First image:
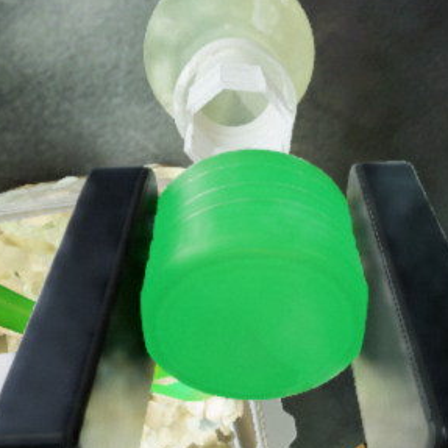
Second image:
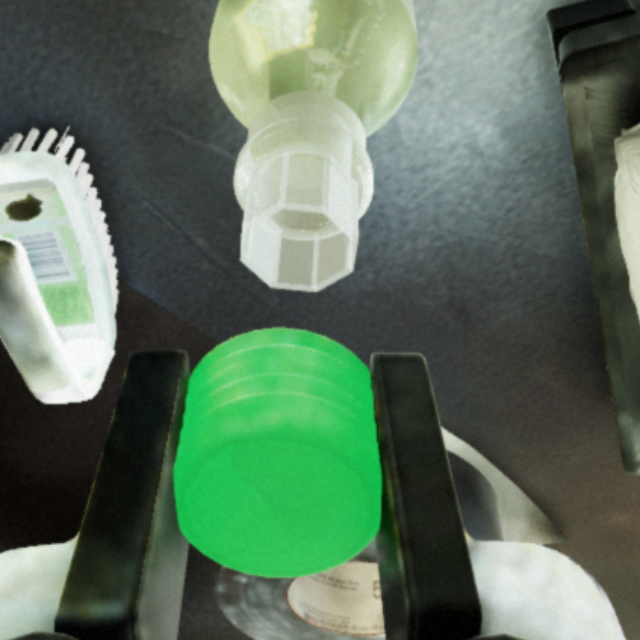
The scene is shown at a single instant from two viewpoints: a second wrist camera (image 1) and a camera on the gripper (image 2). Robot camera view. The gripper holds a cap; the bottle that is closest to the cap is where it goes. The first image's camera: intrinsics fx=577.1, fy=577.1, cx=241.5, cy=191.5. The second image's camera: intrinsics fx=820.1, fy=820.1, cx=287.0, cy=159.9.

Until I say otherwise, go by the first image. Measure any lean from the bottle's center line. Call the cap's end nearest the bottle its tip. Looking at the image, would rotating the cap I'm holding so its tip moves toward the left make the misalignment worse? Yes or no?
No
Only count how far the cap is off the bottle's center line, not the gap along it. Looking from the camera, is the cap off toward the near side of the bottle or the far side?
Far side
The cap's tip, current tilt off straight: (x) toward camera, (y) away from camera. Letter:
x
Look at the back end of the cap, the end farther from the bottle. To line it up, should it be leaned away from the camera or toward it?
Toward it
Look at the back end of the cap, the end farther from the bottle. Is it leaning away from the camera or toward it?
Away
